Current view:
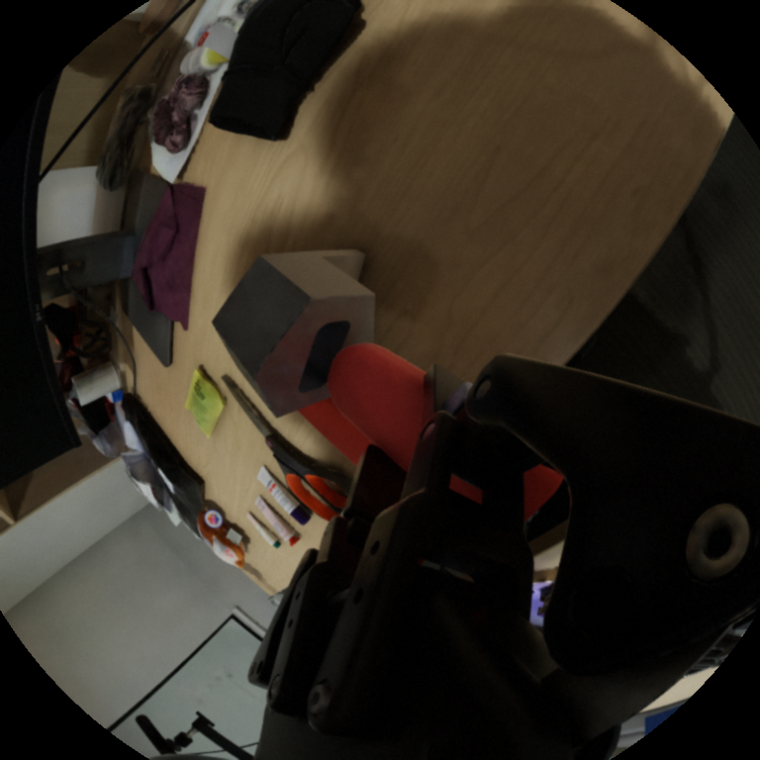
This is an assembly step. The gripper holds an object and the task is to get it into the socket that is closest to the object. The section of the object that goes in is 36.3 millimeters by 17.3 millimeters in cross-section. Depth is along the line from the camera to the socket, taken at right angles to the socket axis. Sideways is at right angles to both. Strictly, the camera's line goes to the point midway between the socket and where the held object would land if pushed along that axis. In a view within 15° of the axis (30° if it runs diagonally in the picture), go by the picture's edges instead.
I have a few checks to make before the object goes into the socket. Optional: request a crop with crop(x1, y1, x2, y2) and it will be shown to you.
crop(270, 280, 590, 600)
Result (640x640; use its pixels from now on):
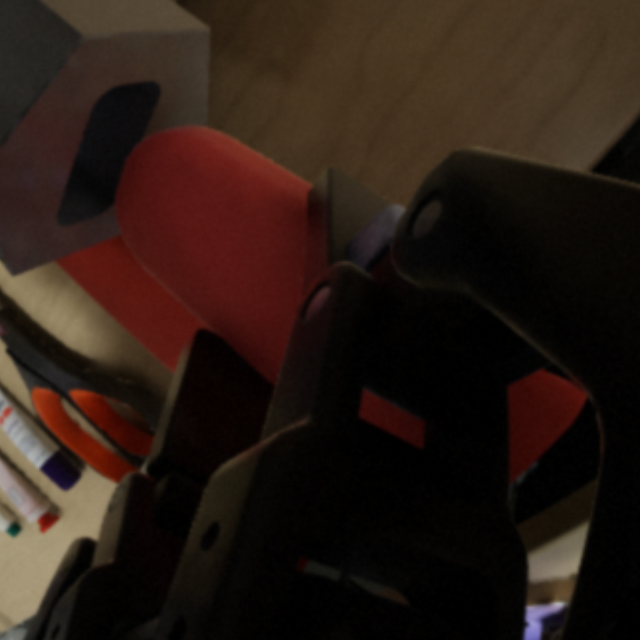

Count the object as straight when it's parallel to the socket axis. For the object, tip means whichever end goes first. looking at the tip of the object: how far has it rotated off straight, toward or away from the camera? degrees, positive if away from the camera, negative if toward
+3°

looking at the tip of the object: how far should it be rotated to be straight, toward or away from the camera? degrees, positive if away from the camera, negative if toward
-3°

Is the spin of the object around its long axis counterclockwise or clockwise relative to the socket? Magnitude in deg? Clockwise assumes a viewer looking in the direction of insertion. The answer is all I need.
Clockwise, 1°

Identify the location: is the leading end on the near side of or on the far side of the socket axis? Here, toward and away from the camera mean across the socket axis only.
Far side

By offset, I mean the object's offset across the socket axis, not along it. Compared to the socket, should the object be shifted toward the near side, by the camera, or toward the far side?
Toward the near side, 10.0 mm.

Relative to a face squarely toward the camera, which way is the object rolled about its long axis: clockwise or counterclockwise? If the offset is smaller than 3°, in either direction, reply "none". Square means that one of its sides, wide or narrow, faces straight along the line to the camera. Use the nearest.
Counterclockwise

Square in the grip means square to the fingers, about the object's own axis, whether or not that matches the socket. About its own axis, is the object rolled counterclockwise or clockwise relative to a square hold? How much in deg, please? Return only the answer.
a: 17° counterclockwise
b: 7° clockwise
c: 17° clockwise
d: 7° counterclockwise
d

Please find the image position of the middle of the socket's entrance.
(107, 156)

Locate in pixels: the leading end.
(138, 169)

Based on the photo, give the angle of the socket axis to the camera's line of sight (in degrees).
59°

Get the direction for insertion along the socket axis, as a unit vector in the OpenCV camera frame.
[-0.70, -0.62, 0.35]

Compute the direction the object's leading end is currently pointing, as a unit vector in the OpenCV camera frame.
[-0.74, -0.54, 0.39]

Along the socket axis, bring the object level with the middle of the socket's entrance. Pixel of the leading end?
(131, 162)

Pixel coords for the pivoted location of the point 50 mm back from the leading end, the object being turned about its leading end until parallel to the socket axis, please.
(295, 314)

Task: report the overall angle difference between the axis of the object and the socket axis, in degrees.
6°
